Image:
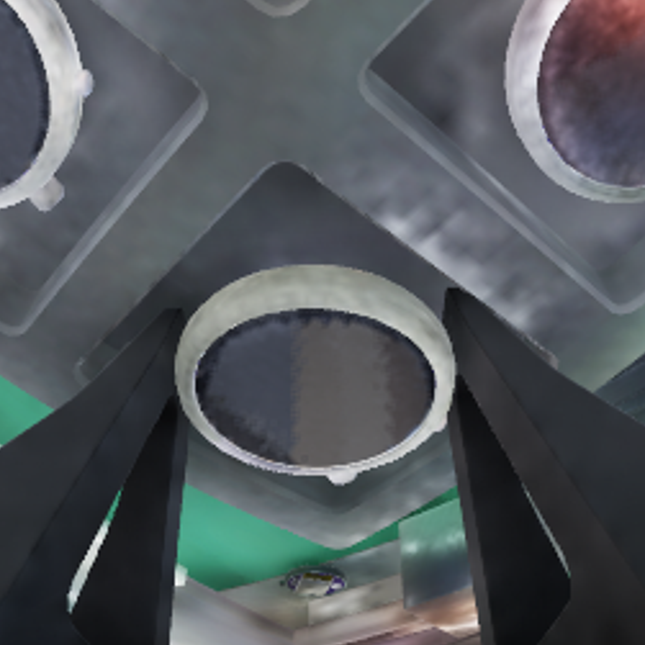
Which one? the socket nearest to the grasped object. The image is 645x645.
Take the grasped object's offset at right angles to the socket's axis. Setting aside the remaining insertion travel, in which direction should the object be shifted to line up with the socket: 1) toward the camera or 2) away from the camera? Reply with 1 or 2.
2

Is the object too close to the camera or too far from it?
Too close

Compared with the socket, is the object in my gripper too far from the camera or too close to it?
It's too close to the camera.
